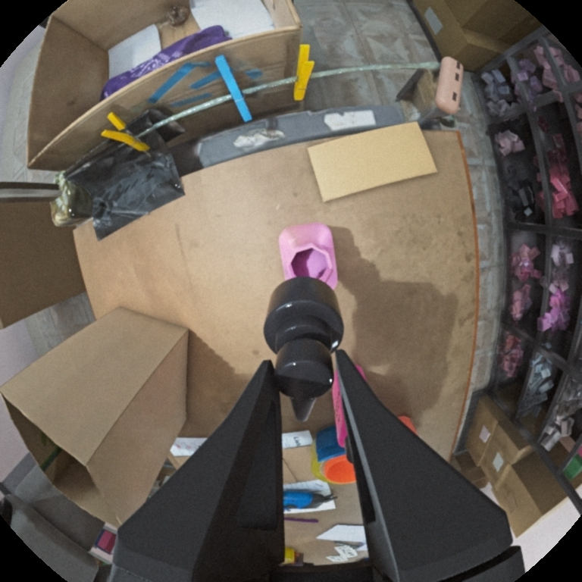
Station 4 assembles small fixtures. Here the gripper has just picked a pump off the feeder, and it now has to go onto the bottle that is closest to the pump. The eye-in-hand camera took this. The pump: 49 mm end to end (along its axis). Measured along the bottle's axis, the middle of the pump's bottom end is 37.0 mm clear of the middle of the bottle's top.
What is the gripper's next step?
Swing the pump's rear end 13 degrees up in the image, pivoting on its leading end. Move the pump 0.40 cm right and 1.33 cm up in the image. Then slide it straight on.
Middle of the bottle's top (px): (310,268)
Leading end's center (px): (303,308)
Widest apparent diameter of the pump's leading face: 70 px
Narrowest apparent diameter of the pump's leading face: 59 px
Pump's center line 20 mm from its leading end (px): (303,332)
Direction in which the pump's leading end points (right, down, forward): [0.04, -0.47, 0.88]
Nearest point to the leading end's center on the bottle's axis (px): (312,282)
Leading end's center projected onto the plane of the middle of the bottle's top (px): (303,289)
